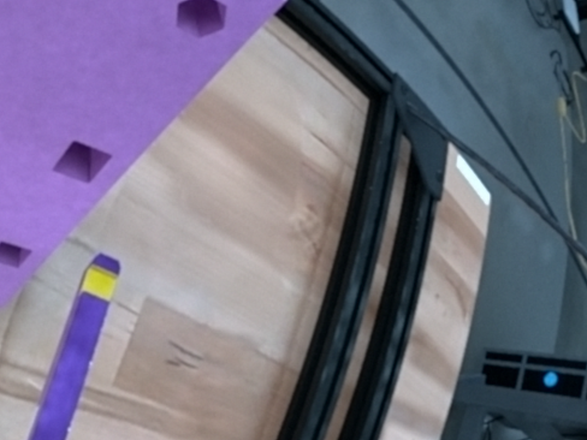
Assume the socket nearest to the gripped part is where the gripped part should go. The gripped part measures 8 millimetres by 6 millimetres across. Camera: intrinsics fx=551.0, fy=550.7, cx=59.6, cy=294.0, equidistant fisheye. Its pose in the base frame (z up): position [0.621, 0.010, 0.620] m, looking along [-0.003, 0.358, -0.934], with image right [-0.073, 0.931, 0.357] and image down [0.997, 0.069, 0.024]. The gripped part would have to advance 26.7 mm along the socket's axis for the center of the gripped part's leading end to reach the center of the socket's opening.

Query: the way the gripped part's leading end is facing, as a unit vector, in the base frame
[-0.87, 0.38, -0.31]

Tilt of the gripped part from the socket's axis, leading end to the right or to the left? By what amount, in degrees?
right, 14°

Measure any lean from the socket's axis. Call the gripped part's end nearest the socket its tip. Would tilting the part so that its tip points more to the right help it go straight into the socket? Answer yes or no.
no

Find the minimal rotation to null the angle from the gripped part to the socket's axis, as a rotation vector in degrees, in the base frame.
[-6, -6, 10]

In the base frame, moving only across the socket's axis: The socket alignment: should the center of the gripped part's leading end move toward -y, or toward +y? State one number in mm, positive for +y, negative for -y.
-6

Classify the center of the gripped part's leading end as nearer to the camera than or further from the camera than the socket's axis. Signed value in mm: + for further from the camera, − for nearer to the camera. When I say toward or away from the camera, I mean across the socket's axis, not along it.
1

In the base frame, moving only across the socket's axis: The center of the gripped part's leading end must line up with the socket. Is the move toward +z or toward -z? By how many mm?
-z, 2 mm

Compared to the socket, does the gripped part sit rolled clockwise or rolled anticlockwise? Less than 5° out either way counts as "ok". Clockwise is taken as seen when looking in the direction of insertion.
anticlockwise
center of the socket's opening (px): (81, 162)
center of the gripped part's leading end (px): (104, 262)
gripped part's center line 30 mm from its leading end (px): (60, 393)
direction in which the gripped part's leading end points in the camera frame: [0.31, -0.85, 0.43]
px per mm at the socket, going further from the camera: 2.8
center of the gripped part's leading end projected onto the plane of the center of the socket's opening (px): (108, 167)
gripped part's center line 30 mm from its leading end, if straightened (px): (97, 399)
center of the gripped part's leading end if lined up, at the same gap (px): (74, 258)
